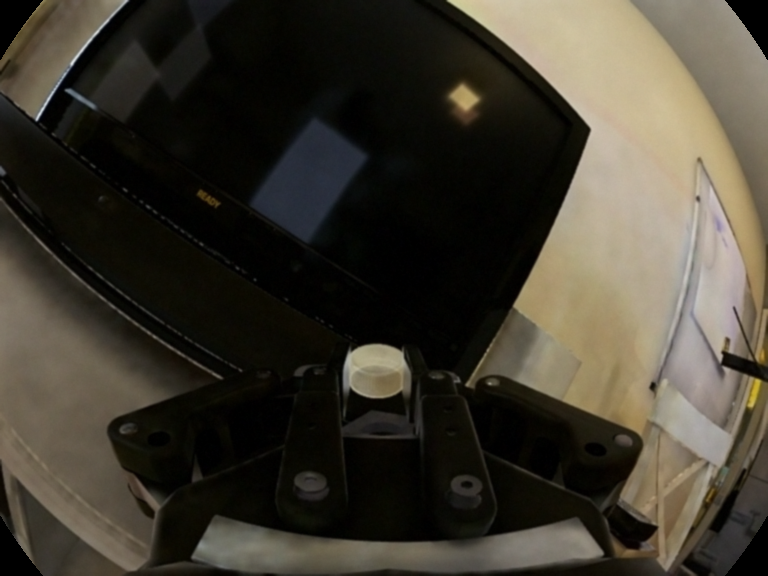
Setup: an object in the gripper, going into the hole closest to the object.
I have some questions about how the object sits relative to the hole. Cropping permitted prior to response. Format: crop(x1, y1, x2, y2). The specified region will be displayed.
crop(290, 350, 450, 510)
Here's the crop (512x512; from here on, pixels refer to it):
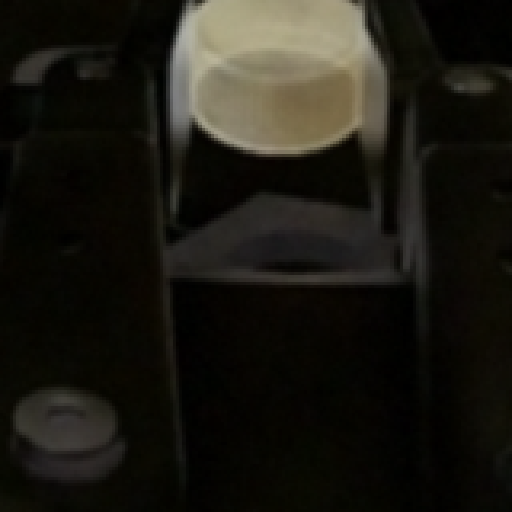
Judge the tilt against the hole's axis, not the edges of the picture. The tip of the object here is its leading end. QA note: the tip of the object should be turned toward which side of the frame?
Right
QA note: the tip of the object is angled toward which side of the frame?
Left
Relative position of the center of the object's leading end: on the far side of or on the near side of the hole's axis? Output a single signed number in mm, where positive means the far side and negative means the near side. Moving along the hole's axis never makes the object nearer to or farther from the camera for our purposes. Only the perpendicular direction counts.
+6.8
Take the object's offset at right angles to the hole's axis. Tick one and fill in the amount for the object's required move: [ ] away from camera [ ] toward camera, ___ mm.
Toward camera, 6.8 mm
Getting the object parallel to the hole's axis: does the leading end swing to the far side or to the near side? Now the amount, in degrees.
2° to the near side
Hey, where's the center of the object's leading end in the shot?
(278, 96)
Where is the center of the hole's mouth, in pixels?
(290, 289)
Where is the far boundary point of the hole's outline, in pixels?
(285, 230)
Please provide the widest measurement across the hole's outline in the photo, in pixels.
176
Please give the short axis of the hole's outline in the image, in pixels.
124
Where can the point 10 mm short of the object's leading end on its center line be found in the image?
(279, 41)
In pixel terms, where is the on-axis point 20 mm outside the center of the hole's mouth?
(282, 201)
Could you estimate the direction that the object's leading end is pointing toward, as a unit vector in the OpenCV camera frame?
[-0.04, 0.94, 0.34]
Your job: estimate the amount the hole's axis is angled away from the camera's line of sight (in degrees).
43
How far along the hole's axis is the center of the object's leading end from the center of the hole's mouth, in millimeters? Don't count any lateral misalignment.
34.9 mm
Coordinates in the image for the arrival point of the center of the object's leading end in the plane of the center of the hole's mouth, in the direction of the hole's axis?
(291, 260)
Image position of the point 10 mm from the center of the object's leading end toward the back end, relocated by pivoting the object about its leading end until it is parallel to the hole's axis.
(273, 40)
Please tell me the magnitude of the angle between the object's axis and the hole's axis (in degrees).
5
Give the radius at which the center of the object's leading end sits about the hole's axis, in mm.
6.9
